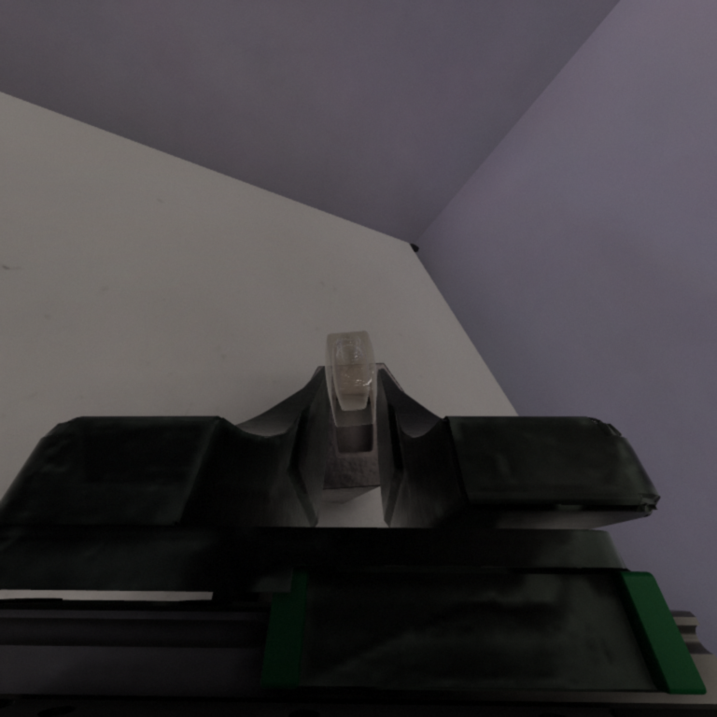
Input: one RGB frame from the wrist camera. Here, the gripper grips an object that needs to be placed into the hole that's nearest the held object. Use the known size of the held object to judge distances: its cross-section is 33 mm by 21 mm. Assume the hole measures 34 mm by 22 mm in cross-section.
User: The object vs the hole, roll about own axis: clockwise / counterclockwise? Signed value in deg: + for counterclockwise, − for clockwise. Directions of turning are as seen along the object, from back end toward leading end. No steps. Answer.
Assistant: 2
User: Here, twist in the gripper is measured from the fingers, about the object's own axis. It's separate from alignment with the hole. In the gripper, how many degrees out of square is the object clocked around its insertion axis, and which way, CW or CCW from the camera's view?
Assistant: 6° CCW
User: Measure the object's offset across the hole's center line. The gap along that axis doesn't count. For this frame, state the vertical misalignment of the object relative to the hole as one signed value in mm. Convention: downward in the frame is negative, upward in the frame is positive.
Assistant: +10.5 mm
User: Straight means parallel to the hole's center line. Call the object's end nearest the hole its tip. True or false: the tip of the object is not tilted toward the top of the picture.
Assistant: True
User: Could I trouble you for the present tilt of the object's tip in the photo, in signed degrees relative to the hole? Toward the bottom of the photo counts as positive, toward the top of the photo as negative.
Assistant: +15°
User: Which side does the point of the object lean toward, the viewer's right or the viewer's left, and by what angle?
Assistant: The viewer's right, 2°
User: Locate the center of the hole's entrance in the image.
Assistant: (354, 422)
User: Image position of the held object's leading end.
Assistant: (352, 395)
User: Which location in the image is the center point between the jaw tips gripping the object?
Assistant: (352, 363)
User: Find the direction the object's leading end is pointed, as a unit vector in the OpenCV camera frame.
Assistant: [0.02, 0.54, 0.84]
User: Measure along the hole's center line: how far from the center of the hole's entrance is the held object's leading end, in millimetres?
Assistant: Can't tell exactly from nearly end-on: probably 21 to 40 mm. A side view would settle it.
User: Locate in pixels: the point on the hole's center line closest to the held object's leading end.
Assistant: (354, 416)
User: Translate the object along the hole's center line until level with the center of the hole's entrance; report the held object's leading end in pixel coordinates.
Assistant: (352, 404)
